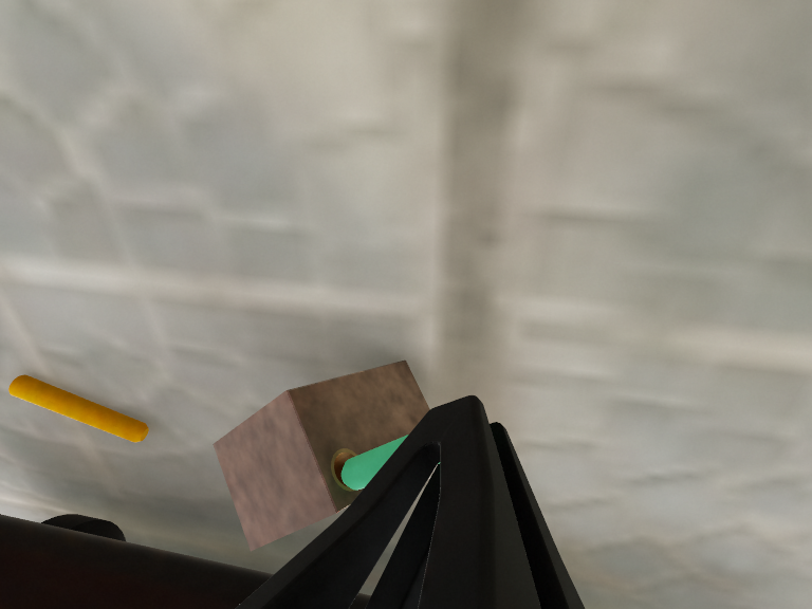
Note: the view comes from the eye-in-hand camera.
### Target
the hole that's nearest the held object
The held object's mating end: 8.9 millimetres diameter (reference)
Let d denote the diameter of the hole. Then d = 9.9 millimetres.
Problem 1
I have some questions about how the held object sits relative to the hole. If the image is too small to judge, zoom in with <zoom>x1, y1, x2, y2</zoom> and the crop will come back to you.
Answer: <zoom>310, 420, 420, 530</zoom>
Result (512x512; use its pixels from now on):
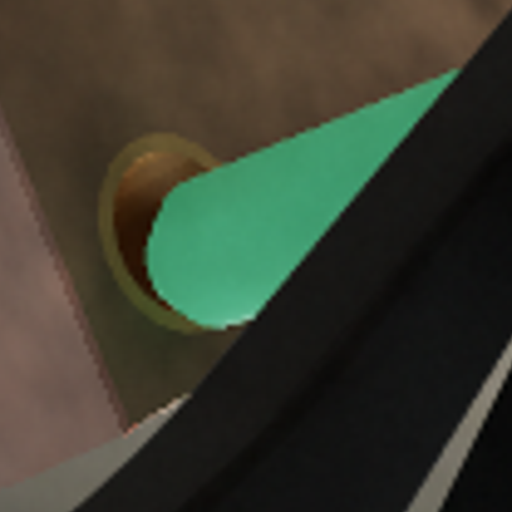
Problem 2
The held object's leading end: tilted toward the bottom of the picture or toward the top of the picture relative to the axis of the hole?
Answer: up
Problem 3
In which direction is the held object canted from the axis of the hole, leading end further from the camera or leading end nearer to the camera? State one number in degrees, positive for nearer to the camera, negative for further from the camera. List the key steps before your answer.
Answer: Leading end at (177, 263)
10 mm back along its center line: (298, 218)
If it were straight, that would be at (285, 209)
The difference has a component of 8.5 px further from the camera
At about 12.38 px/mm, that's 8.5 / 12.38 = 0.7 mm
Its back end leans asin(0.7 / 10) = 4° that way, so its leading end points nearer to the camera
Answer: +4
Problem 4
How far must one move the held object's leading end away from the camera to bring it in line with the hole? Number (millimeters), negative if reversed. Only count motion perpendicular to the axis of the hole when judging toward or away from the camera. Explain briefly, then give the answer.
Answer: Leading end at (177, 263), hole at (178, 230)
Gap along the axis ≈ 1.1 mm
Pushed straight in, it lands at (166, 269)
Its miss has a component of 26.2 px nearer to the camera
Scale that way ≈ 12.51 px/mm
Offset = 26.2 / 12.51 = 2.1 mm
Answer: +2.1
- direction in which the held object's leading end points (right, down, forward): [-0.76, 0.43, 0.48]
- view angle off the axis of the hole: 43°
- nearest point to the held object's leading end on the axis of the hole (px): (189, 225)
